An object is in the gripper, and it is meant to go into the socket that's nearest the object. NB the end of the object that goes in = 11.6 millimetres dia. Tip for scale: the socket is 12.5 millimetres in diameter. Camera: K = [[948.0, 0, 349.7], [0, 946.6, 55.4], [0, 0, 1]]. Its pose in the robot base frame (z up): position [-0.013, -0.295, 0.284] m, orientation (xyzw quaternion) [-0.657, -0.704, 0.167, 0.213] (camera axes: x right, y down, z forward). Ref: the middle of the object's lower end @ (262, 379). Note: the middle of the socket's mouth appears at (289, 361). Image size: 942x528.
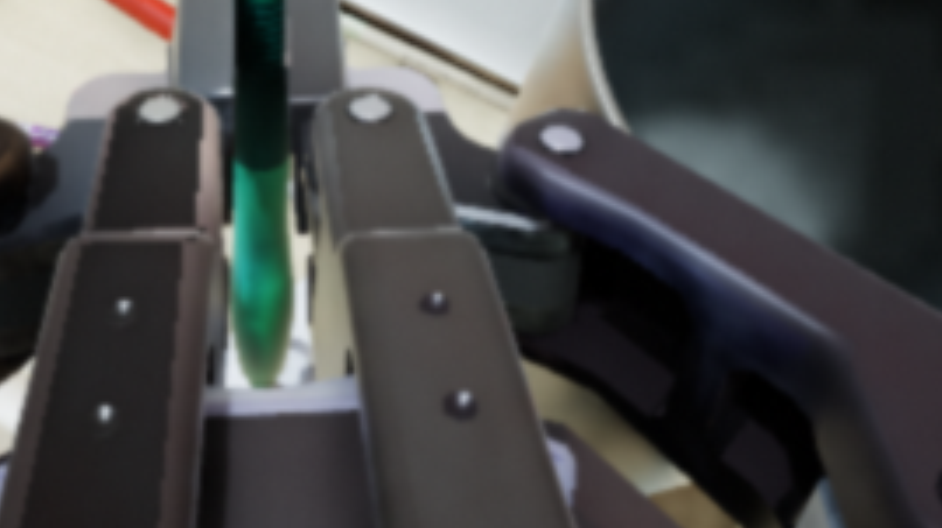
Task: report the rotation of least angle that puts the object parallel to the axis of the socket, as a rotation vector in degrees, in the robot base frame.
[-2, 14, 0]
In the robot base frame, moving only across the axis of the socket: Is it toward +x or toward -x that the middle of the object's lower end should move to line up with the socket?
-x
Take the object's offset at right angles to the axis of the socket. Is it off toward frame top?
No
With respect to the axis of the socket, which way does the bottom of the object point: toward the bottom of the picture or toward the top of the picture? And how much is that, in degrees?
14 degrees down
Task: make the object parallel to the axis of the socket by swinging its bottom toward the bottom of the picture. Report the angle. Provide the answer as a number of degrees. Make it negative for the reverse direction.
-14
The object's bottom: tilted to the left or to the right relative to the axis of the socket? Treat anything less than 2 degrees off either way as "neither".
neither
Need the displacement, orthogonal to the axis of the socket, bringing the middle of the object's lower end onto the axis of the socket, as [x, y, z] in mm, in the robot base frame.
[-9.5, 6.3, 0.0]
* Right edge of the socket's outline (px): (313, 361)
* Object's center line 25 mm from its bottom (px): (262, 327)
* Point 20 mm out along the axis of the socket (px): (291, 341)
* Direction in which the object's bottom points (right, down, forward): [-0.06, 0.70, 0.71]
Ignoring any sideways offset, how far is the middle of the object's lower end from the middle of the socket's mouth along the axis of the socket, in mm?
Hard to tell from nearly end-on: probably 1 to 28 mm. A look from the side would settle it.
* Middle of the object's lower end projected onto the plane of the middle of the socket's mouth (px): (262, 397)
